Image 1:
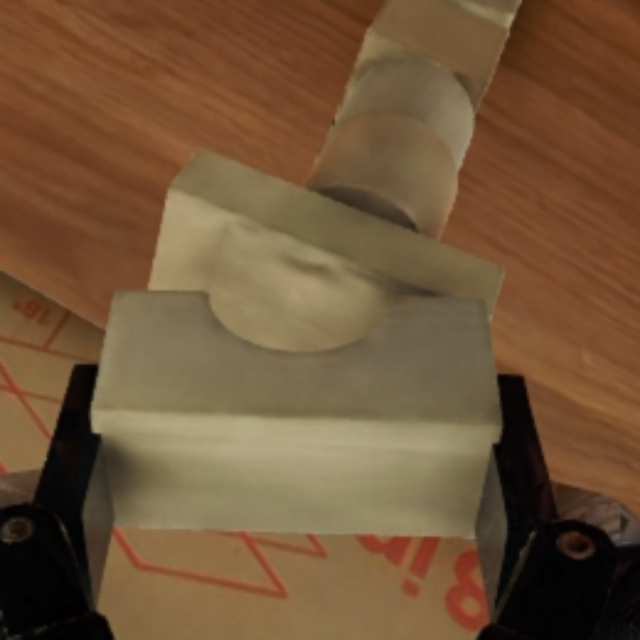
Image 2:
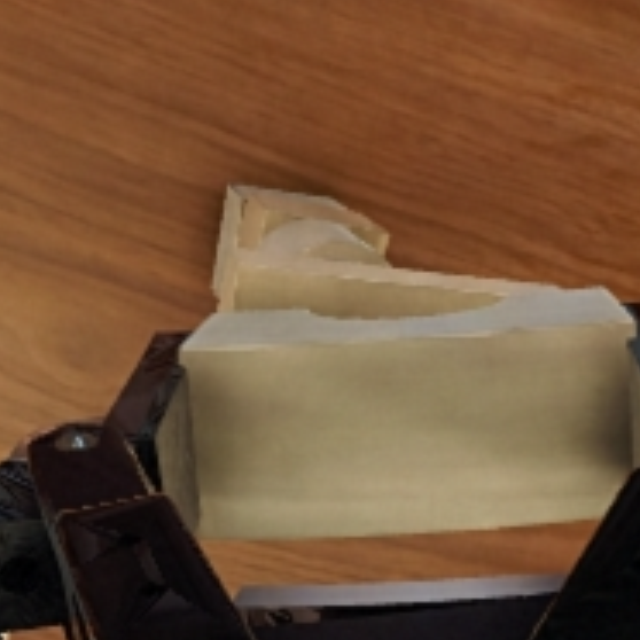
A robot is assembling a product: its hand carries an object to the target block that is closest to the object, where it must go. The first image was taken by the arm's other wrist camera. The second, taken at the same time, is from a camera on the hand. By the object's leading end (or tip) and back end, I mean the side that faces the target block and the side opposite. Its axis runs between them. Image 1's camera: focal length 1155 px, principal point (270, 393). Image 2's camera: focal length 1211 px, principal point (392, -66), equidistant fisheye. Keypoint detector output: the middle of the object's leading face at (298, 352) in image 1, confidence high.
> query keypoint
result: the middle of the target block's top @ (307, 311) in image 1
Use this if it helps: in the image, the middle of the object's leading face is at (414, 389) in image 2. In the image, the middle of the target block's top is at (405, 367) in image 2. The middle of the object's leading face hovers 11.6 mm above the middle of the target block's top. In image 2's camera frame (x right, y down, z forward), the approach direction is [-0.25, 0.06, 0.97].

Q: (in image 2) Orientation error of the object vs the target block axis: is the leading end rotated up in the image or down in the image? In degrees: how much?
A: 4° down
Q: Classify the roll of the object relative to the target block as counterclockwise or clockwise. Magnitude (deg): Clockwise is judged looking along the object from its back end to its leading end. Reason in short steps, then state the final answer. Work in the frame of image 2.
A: Across its leading end, its midline runs from (219, 397) to (609, 372)
Matched to the target block, that would run from (220, 355) to (607, 415)
So it's rolled about 13° counterclockwise
Answer: 13° counterclockwise
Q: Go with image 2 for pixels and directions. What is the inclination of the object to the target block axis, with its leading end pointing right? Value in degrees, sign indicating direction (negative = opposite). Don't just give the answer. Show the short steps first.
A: Leading end at (414, 389)
20 mm back along its center line: (413, 422)
If it were straight, that would be at (452, 429)
The difference has a component of 37.9 px left
At about 6.92 px/mm, that's 37.9 / 6.92 = 5.5 mm
Its back end leans asin(5.5 / 20) = 16° that way, so its leading end points right
Answer: 16
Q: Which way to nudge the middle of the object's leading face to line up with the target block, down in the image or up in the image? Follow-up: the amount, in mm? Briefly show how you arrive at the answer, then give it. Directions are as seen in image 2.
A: Leading end at (414, 389), target block at (405, 367)
Gap along the axis ≈ 11.6 mm
Pushed straight on, it lands at (395, 368)
Its miss has a component of 0.3 px down in the image
Scale that way ≈ 5.71 px/mm
Offset = 0.3 / 5.71 = 0.1 mm
Answer: 0.1 mm up
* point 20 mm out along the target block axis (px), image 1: (274, 380)
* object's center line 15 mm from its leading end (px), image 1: (296, 416)
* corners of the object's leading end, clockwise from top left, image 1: (113, 286), (487, 295), (466, 412), (129, 403)
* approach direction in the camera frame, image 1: [0.31, -0.63, 0.71]
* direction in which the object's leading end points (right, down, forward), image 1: [0.04, -0.73, 0.69]
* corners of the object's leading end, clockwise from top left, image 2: (211, 311), (605, 285), (613, 456), (226, 481)
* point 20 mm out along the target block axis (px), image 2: (440, 404)
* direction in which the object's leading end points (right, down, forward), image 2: [0.02, 0.14, 0.99]
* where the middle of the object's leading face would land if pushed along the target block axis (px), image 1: (317, 313)
